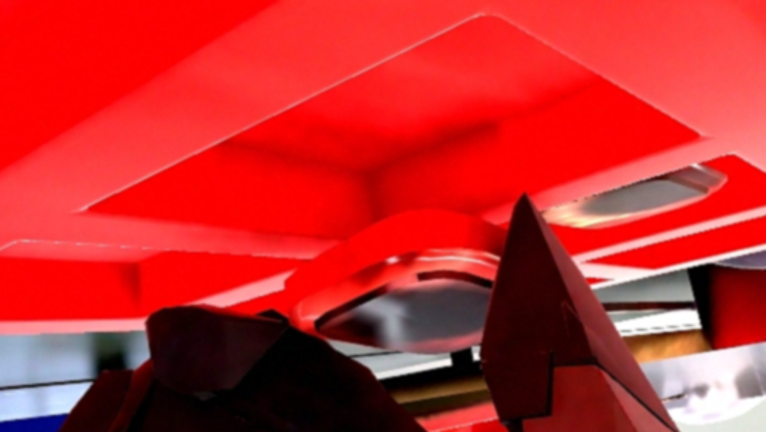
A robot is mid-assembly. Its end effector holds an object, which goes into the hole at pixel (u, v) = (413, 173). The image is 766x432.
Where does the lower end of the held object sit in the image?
(427,262)
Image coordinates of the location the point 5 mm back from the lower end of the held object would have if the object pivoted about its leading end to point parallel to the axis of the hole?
(432,294)
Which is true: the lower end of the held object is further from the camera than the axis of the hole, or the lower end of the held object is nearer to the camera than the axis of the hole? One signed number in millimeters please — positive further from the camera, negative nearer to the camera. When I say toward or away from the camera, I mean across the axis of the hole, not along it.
26
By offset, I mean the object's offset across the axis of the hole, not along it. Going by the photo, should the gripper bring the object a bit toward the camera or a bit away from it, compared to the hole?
A bit toward the camera, 26 mm.
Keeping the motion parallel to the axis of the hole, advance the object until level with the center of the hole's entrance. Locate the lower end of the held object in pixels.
(420,223)
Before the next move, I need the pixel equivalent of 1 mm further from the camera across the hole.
2.5
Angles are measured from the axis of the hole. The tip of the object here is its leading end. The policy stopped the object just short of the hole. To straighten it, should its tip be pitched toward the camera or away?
Its tip should be pitched toward the camera.
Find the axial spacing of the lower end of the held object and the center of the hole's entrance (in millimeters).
6
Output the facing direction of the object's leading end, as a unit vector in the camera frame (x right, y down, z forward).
[-0.14, -0.91, 0.39]
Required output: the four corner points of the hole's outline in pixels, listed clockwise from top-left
(81,212), (503,3), (703,139), (374,245)
